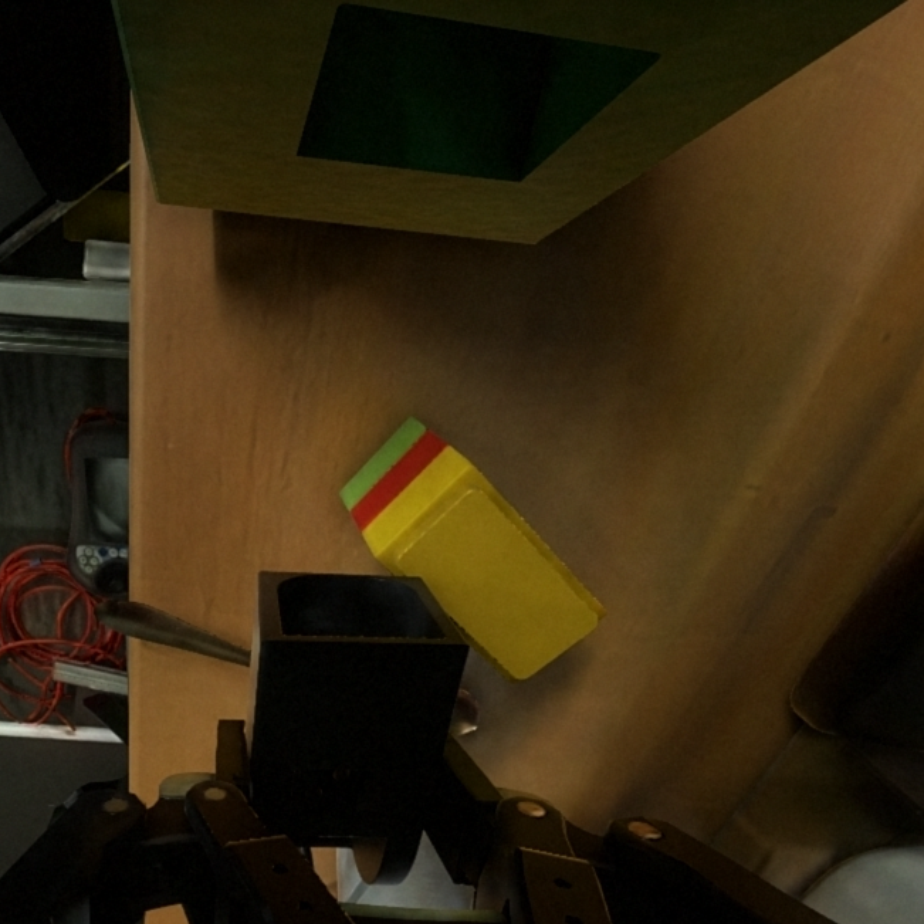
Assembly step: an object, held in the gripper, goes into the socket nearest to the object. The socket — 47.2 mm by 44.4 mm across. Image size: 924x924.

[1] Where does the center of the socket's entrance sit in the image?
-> x=448, y=111
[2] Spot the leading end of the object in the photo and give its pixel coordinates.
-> x=352, y=604
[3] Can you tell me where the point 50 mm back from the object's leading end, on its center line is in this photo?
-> x=325, y=778
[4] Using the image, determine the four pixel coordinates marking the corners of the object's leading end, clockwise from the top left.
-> x=257, y=569, x=424, y=577, x=476, y=650, x=260, y=639
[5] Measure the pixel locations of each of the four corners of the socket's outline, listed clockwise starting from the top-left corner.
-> x=338, y=3, x=678, y=42, x=520, y=182, x=295, y=157
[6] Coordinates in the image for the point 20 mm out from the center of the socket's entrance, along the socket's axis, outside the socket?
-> x=420, y=259
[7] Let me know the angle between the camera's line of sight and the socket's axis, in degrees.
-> 69°
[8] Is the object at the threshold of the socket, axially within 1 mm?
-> No
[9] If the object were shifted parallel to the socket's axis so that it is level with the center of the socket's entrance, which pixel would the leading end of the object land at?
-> x=437, y=150
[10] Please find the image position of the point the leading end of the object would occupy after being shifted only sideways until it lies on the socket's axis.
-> x=353, y=617
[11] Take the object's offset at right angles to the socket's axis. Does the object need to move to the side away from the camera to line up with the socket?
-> No
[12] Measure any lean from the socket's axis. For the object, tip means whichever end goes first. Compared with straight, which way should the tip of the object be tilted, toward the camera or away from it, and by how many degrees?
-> Away from the camera, 9°
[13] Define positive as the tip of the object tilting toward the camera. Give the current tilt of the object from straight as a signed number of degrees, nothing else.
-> 9
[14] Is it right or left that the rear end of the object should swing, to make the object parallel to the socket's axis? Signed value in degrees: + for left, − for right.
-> 1
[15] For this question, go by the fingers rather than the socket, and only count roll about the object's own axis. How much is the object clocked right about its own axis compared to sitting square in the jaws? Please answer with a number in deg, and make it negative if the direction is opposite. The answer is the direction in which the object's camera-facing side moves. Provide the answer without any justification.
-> -2
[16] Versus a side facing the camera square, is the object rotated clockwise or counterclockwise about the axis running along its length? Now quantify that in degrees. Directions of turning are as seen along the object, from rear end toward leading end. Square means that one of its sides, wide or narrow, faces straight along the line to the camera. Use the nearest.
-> Clockwise, 11°
